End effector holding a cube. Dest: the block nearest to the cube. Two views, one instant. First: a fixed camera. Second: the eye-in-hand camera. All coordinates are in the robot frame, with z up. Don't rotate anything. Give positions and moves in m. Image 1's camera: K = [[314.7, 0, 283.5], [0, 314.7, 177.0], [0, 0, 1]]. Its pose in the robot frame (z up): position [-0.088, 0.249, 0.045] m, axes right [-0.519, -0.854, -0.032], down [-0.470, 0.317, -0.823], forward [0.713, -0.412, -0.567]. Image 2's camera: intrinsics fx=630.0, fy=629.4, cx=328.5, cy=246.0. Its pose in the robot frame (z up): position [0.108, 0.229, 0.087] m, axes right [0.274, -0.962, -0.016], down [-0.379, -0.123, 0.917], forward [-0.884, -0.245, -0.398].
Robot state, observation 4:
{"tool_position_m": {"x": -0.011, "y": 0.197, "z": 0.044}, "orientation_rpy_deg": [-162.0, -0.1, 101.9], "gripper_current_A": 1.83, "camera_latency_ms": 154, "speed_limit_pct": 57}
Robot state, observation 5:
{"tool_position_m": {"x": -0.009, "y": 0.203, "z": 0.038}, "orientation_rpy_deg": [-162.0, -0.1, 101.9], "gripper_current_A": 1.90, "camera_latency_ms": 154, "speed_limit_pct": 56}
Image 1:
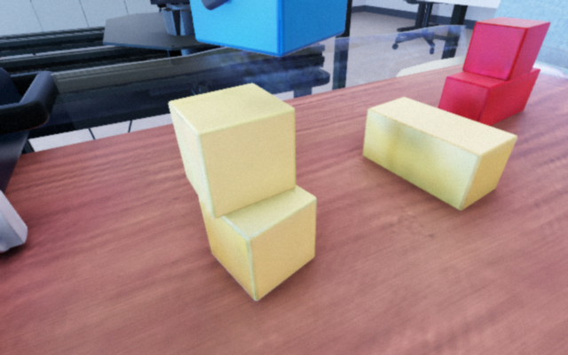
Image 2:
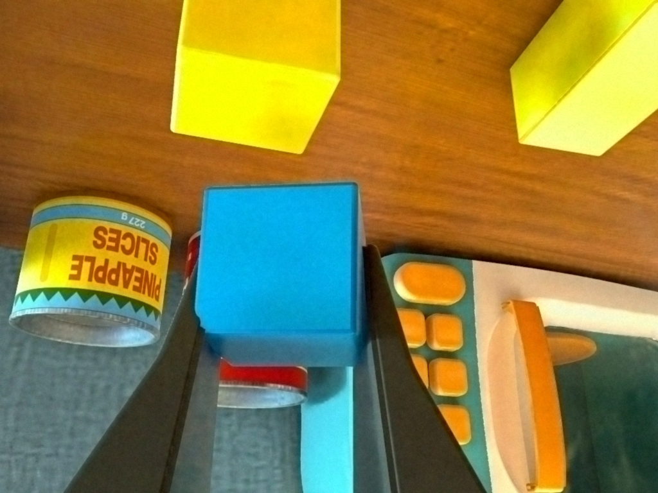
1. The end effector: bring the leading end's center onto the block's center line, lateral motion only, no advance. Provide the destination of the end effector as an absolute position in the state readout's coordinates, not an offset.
{"x": -0.001, "y": 0.215, "z": 0.038}
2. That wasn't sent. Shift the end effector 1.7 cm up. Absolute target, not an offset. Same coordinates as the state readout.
{"x": -0.009, "y": 0.203, "z": 0.055}
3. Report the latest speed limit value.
56%
